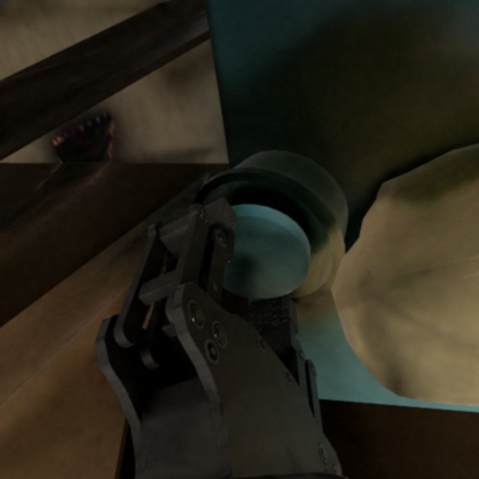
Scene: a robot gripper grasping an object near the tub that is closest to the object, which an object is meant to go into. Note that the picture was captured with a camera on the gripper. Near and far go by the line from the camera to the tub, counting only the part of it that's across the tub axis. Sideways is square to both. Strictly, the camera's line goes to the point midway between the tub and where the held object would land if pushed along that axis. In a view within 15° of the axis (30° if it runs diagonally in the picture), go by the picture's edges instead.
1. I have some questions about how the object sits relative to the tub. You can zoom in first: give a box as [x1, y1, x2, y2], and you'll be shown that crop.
[150, 80, 410, 340]
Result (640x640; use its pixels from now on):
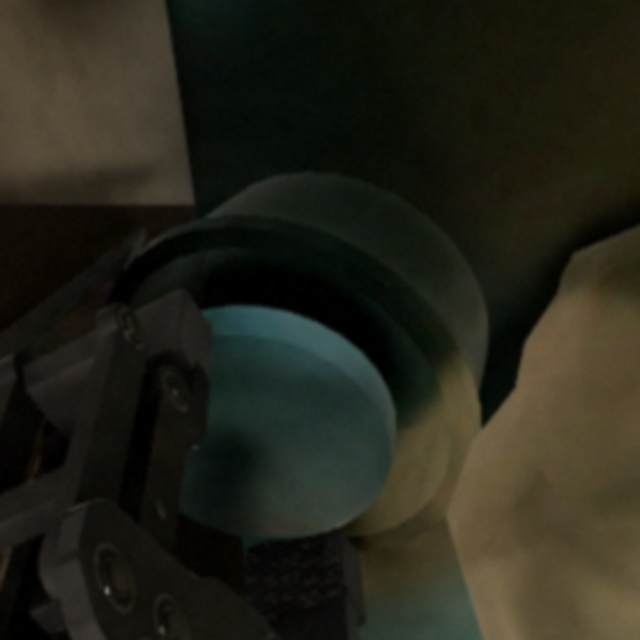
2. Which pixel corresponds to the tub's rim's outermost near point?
(354, 286)
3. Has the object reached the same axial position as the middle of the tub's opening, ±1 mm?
No
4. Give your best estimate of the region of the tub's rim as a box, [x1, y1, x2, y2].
[119, 249, 450, 536]
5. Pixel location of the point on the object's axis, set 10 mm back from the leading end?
(251, 448)
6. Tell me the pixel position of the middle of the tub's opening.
(276, 403)
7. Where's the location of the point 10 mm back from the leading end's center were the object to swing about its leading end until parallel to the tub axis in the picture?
(236, 444)
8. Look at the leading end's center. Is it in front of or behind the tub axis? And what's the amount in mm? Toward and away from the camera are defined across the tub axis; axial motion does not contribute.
In front, 11 mm
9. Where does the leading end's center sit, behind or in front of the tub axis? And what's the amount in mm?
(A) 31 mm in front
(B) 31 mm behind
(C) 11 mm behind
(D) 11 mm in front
D
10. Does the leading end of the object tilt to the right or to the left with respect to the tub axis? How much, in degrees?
Left, 13°
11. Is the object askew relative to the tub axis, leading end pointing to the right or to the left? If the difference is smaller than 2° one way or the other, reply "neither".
Left
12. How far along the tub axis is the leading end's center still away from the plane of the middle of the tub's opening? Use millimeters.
13 mm
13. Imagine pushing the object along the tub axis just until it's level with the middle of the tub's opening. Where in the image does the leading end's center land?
(293, 360)
